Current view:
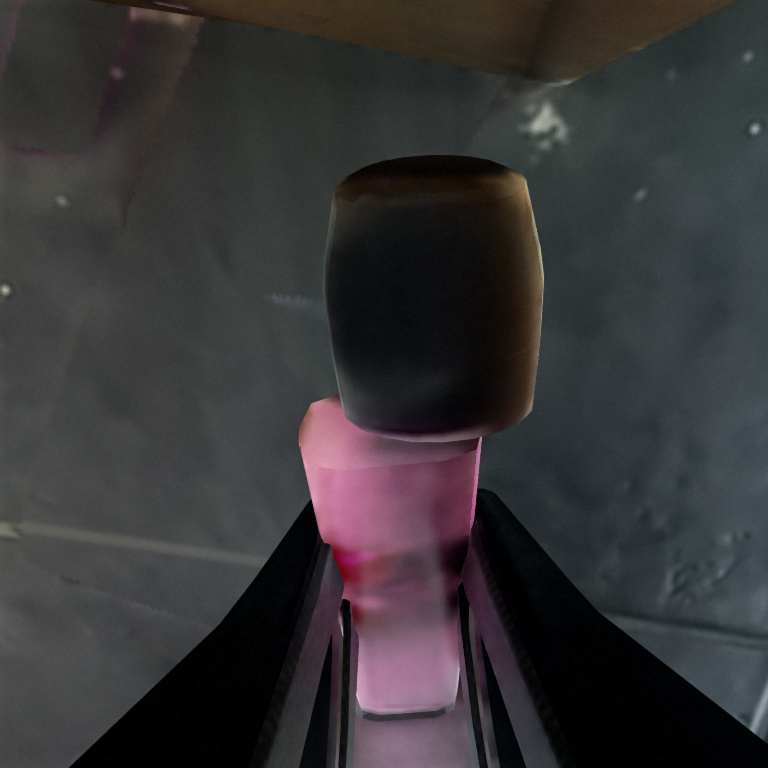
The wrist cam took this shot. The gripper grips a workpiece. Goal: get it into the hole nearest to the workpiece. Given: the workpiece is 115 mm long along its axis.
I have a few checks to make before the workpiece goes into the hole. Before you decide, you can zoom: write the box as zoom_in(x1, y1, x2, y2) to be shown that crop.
zoom_in(190, 408, 550, 768)
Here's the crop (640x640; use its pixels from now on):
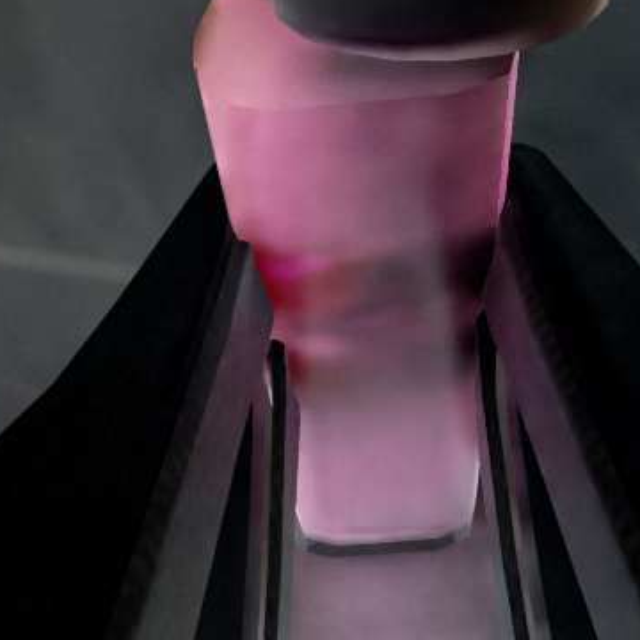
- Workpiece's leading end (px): (385, 492)
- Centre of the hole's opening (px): (379, 496)
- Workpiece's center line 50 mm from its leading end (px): (370, 288)
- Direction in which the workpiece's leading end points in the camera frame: [0.05, 0.67, 0.74]
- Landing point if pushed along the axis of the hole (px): (385, 496)
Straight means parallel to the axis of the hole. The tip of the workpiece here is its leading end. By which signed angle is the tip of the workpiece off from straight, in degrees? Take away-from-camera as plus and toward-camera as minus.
+3.8°
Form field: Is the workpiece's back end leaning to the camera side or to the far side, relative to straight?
The back end leans 3.8° to the camera side.
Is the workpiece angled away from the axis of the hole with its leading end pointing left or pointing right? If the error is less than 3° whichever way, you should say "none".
none
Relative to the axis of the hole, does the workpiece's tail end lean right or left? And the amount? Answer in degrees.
Left, 0.9°
